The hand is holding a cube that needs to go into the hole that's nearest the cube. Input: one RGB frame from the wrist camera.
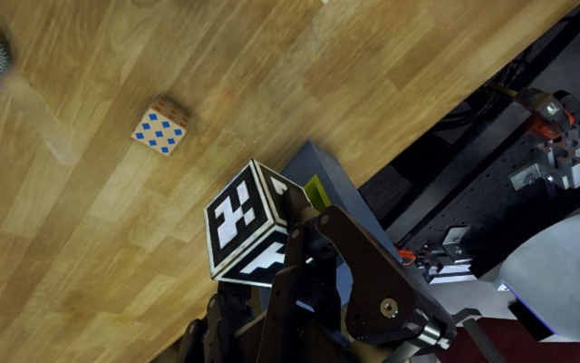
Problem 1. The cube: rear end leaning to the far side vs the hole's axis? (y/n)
No
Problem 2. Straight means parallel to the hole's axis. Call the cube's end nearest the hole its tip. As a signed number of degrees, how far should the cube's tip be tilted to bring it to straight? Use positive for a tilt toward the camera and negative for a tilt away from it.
+12°
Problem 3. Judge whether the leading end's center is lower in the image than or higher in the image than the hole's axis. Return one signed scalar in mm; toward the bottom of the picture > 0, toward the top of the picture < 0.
9.2
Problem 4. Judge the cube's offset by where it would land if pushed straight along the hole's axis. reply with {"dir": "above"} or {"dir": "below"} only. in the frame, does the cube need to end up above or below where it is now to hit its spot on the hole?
{"dir": "above"}
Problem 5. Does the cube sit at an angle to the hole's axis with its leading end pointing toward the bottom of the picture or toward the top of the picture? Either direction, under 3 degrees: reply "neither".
neither
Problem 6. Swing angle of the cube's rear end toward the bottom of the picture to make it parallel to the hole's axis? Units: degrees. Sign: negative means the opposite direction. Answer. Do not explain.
0
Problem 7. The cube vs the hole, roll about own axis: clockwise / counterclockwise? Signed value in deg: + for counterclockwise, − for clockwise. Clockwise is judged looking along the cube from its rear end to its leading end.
0
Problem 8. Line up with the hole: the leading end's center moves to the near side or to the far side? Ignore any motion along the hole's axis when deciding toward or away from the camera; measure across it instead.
Far side
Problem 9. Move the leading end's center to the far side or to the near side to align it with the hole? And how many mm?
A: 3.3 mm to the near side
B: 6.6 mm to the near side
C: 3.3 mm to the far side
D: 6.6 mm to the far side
D
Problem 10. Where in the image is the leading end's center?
(290, 235)
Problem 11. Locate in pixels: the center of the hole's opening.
(300, 226)
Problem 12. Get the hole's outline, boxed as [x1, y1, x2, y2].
[274, 180, 337, 278]
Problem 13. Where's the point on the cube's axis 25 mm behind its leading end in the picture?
(267, 227)
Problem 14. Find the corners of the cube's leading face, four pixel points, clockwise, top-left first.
(257, 228), (303, 187), (333, 244), (275, 288)
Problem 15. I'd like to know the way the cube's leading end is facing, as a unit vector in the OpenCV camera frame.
[0.64, 0.37, 0.67]
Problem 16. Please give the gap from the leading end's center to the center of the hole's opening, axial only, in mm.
11.8
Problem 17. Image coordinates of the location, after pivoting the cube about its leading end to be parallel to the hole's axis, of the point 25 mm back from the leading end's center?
(263, 225)
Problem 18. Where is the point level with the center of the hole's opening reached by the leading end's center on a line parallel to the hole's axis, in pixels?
(301, 239)
